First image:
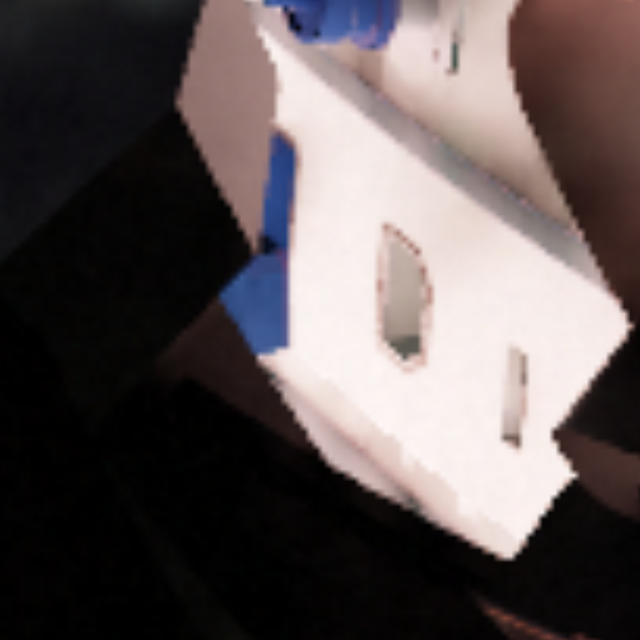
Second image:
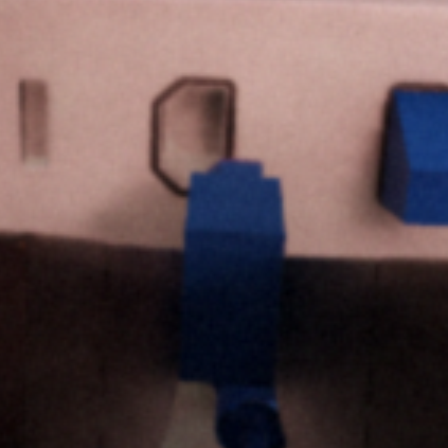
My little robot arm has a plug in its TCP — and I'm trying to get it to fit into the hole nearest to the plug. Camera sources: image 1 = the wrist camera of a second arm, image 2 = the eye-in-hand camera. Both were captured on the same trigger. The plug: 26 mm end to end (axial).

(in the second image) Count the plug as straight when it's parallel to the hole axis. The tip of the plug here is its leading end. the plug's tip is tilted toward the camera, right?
no
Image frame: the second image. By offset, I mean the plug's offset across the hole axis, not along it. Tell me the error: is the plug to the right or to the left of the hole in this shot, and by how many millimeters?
To the right, 6.3 millimeters
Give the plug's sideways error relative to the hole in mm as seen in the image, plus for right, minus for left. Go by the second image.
+6.3 mm
